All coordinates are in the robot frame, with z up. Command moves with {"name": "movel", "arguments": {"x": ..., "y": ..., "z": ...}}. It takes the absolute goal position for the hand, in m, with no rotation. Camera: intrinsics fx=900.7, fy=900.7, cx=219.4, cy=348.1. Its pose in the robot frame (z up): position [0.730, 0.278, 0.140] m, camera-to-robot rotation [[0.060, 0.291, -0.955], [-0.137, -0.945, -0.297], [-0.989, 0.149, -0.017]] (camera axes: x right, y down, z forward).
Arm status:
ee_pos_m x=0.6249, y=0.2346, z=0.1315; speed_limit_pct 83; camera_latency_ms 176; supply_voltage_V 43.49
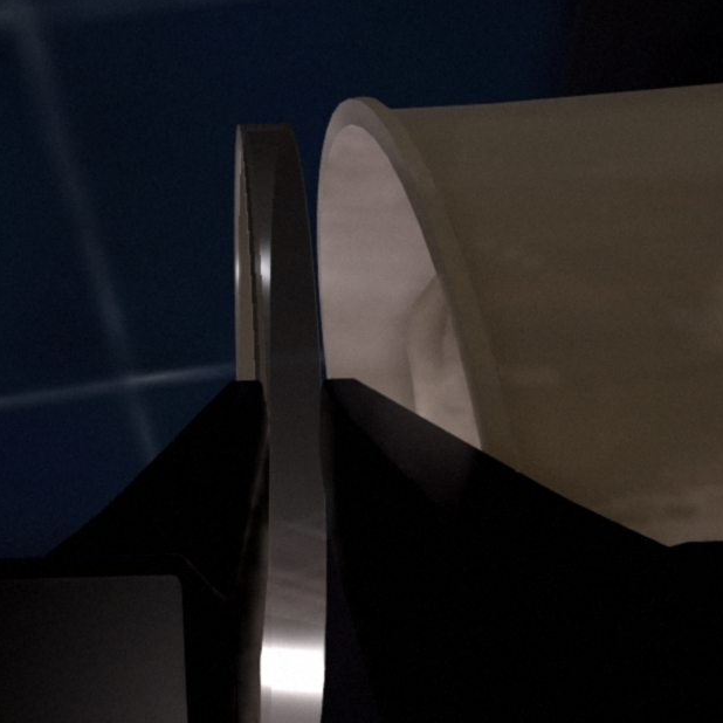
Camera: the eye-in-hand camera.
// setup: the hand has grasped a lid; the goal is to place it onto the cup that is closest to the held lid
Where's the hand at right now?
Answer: x=0.6249, y=0.2346, z=0.1315
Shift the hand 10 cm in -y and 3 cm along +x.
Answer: {"name": "movel", "arguments": {"x": 0.6549, "y": 0.1346, "z": 0.1315}}
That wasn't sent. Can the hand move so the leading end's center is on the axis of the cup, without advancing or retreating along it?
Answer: {"name": "movel", "arguments": {"x": 0.6583, "y": 0.2399, "z": 0.1315}}
